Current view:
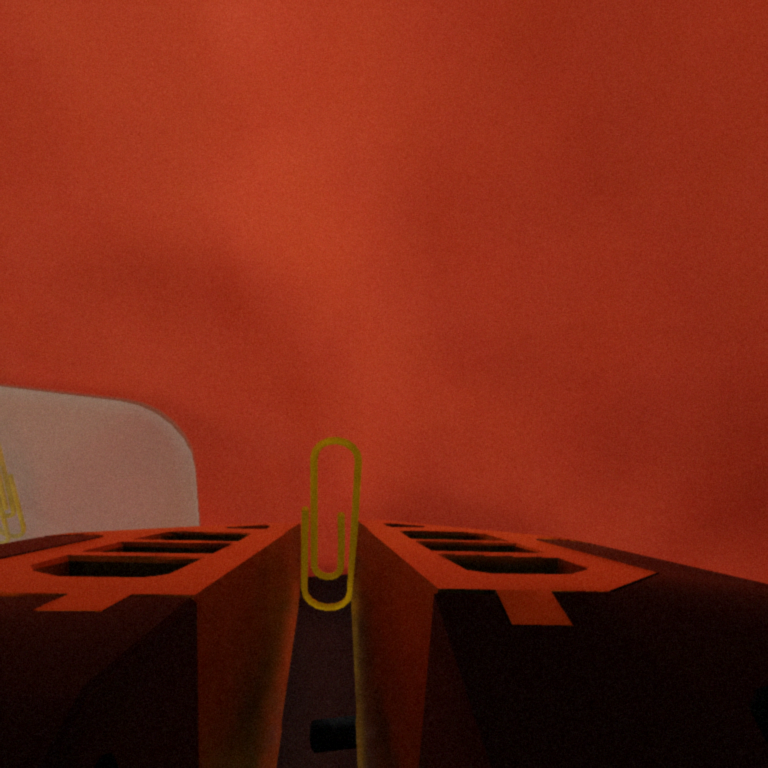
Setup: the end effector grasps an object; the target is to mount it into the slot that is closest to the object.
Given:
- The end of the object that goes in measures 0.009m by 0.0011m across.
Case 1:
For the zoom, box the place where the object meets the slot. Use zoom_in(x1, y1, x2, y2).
zoom_in(100, 348, 520, 768)
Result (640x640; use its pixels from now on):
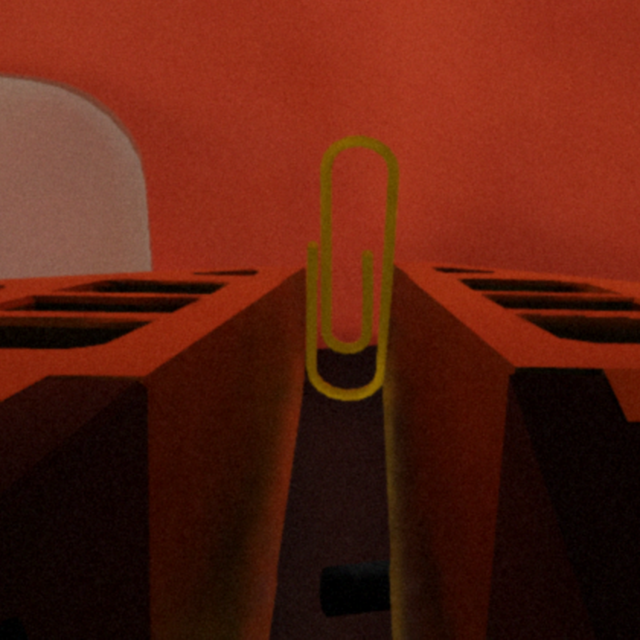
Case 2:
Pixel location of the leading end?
(345,398)
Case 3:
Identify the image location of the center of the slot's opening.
(374,585)
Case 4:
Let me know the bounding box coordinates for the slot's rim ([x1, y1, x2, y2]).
[318, 555, 431, 618]
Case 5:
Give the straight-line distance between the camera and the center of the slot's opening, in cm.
13.2 cm
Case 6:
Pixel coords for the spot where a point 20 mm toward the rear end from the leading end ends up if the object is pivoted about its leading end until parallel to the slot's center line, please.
(351,261)
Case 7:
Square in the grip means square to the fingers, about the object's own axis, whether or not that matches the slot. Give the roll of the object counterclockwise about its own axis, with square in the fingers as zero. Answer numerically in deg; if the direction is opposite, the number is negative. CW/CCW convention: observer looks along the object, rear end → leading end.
-5
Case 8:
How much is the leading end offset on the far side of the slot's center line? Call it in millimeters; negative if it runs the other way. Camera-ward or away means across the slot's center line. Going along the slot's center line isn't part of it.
0.3
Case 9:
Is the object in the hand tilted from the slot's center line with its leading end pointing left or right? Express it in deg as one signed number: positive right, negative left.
1
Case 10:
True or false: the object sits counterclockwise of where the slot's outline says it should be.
False.
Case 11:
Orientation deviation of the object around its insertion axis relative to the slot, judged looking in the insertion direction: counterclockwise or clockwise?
clockwise
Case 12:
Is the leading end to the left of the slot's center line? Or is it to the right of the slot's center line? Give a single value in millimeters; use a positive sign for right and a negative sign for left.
-4.8
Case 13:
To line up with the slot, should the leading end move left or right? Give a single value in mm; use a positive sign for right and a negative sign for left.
4.8
